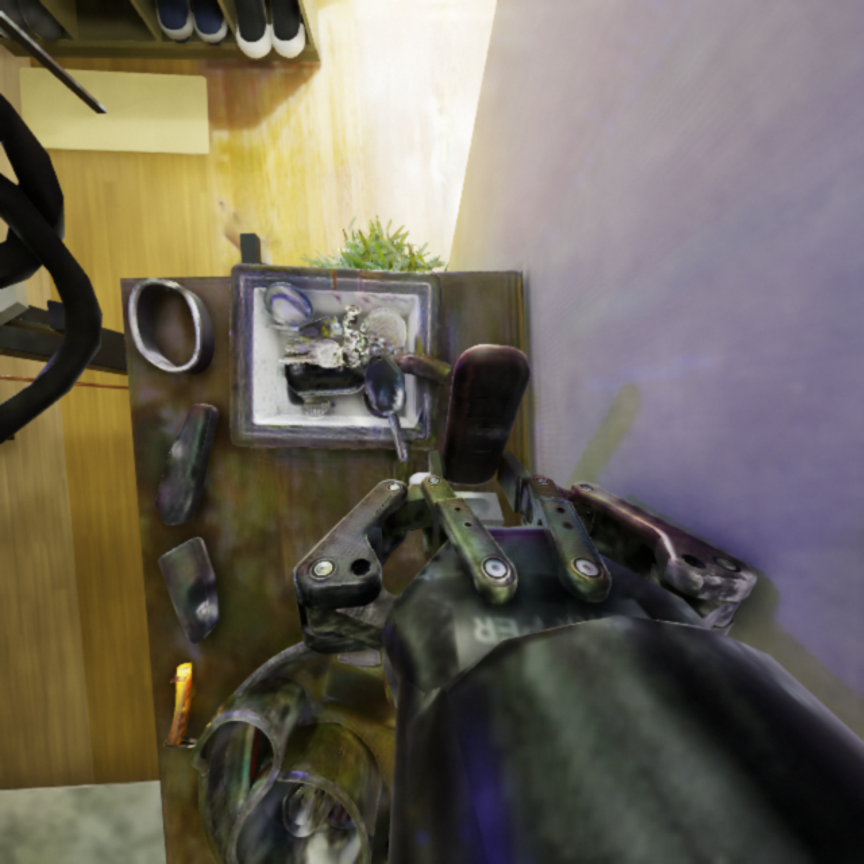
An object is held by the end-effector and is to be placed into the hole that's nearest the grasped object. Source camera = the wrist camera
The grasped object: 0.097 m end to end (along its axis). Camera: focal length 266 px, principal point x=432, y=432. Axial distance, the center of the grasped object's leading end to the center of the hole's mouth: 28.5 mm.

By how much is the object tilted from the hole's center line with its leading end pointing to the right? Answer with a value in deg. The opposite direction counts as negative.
-2.3

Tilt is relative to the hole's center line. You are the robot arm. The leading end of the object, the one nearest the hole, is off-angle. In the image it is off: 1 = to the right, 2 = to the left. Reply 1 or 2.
2

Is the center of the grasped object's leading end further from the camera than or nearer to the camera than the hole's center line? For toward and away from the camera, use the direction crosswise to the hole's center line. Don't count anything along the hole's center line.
nearer

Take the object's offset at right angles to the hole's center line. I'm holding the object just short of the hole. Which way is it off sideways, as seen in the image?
Left.

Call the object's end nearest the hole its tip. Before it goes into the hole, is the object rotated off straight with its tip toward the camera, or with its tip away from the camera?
It's rotated with its tip away from the camera.
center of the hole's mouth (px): x=465, y=505
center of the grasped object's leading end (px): x=465, y=480
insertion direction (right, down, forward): [-0.05, 0.82, 0.57]
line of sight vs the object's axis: 38.1 degrees
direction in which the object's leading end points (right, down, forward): [-0.06, 0.73, 0.68]
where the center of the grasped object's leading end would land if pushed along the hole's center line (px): x=460, y=507
